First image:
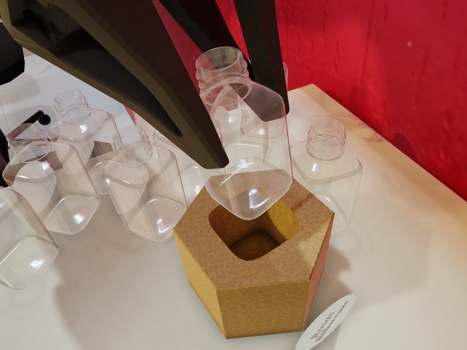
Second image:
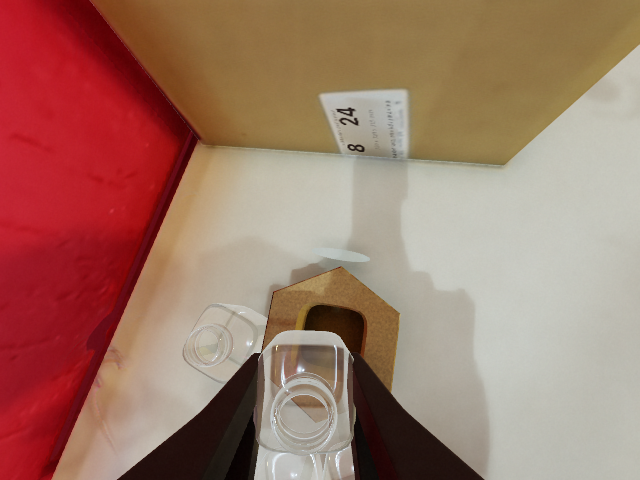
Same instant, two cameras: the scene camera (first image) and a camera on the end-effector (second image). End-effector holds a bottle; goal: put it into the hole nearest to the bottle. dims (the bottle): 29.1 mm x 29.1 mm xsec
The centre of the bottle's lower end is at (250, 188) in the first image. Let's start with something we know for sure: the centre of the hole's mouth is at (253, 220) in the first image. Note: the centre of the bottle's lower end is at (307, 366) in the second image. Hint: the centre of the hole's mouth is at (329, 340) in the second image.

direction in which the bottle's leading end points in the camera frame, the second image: [-0.02, 0.16, 0.99]
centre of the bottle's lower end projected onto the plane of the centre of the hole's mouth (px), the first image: (250, 196)
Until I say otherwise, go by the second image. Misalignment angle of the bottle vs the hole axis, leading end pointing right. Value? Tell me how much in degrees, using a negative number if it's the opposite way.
-6.0
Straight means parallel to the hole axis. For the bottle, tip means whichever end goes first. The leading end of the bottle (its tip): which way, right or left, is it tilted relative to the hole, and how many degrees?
Left, 6.0°
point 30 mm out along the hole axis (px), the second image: (324, 346)
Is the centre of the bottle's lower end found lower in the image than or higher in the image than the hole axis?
lower
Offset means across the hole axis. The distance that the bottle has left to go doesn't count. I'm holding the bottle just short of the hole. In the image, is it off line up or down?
down
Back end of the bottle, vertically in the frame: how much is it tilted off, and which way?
3.9°, down
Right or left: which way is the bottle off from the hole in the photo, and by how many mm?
Left, 8.6 mm
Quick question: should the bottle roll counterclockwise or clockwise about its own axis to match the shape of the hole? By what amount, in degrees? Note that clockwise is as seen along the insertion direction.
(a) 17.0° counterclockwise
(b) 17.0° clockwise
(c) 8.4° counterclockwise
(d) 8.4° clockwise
d
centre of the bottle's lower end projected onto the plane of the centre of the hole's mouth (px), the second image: (308, 365)
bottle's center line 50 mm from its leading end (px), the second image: (304, 408)
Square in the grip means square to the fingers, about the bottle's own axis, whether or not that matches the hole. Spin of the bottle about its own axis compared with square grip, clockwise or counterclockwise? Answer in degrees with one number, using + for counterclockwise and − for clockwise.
-1.4
